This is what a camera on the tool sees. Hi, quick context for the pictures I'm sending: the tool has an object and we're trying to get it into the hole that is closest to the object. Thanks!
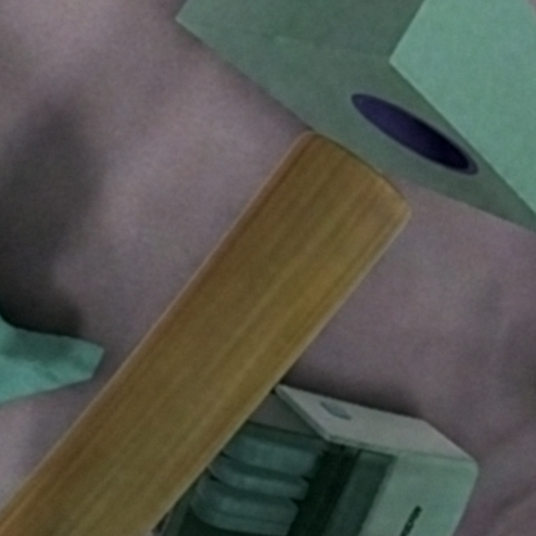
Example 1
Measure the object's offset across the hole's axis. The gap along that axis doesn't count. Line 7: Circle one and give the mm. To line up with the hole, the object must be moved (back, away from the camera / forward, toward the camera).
Back, away from the camera, 14.2 mm
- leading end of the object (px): (360, 169)
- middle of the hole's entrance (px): (414, 135)
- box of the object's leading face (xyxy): [307, 127, 414, 210]
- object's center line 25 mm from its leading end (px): (282, 270)
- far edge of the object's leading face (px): (357, 177)
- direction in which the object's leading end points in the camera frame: [0.62, -0.78, 0.07]
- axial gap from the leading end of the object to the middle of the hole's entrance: 14.7 mm
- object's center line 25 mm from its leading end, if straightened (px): (293, 277)
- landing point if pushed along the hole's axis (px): (398, 107)
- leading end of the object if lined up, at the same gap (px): (379, 192)
